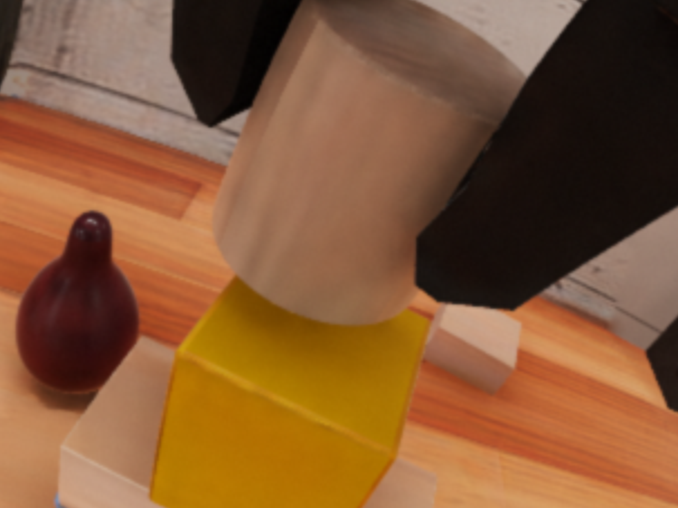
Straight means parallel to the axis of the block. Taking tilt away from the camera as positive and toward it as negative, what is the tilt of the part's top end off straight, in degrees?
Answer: -6°

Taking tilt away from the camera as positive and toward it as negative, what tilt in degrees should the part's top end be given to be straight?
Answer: +6°

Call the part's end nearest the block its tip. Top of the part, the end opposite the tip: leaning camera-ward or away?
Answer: Camera-ward

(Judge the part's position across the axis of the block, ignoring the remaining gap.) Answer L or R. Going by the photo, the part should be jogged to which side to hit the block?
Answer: R

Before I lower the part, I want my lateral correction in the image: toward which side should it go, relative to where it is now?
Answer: The right.

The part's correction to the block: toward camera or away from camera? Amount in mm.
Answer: Toward camera, 8 mm.

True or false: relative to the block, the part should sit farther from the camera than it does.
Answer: False

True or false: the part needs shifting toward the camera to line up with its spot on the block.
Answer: True

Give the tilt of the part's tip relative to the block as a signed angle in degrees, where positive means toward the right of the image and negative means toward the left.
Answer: -2°
